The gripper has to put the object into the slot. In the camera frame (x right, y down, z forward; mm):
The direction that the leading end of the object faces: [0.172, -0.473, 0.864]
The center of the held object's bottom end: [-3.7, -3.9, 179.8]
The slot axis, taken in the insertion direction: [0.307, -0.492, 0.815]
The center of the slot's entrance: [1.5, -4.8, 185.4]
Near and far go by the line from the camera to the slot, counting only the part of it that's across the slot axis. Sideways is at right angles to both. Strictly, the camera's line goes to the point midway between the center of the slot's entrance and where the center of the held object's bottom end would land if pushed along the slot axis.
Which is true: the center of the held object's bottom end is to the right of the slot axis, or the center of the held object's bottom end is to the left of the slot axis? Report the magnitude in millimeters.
Left, 4.0 mm

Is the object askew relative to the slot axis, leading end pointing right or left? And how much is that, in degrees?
Left, 6°

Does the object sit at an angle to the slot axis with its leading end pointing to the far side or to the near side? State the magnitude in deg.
Far side, 6°
